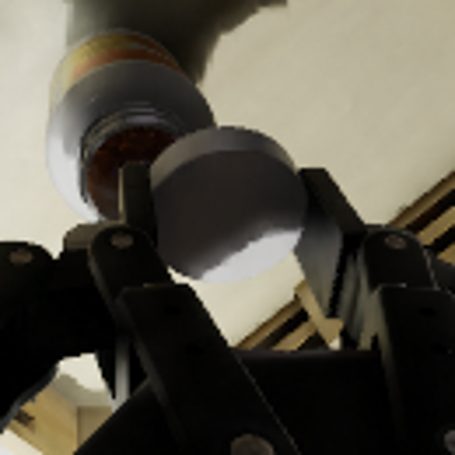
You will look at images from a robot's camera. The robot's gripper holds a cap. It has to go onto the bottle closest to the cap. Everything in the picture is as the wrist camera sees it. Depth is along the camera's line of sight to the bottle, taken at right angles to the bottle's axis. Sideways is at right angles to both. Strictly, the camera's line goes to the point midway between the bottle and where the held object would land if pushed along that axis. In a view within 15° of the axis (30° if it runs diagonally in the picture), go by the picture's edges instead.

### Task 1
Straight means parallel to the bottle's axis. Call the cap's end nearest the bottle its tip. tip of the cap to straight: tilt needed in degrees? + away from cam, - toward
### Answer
+9°
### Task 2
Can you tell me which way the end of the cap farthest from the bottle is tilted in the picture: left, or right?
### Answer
Left
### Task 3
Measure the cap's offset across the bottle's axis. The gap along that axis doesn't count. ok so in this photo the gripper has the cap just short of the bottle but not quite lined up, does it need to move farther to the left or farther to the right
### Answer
farther to the left
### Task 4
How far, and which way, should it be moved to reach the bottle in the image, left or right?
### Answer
18 mm left
